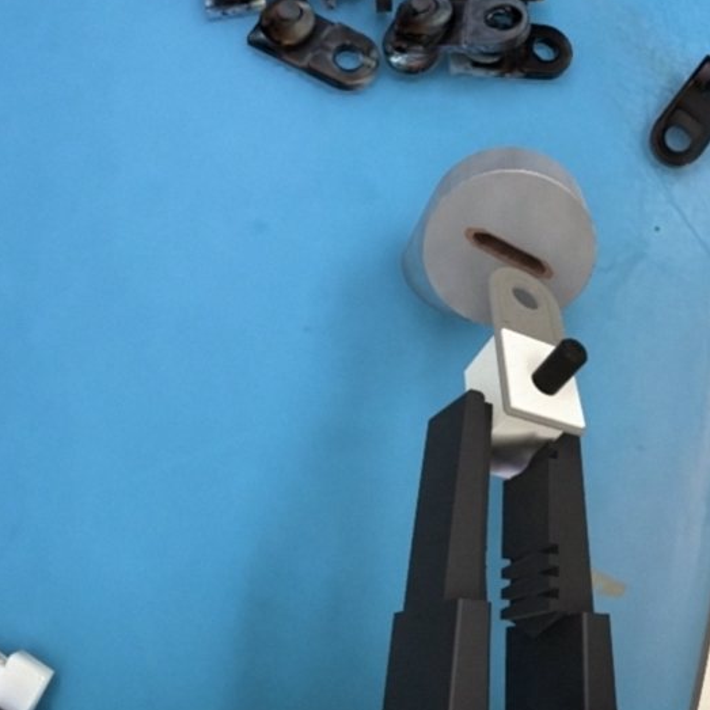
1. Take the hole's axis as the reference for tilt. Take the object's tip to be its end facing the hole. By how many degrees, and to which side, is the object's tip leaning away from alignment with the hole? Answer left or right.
2 degrees, left
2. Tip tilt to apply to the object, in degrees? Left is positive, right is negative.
-2°
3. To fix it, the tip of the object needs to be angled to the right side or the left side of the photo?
It needs to be angled to the right side.
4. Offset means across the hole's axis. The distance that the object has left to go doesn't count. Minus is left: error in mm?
2 mm
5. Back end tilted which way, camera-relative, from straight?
Away from the camera.
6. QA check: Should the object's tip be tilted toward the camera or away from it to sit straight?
The tip should be tilted 14° away from the camera.
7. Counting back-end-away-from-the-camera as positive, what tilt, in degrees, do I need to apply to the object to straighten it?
-14 degrees
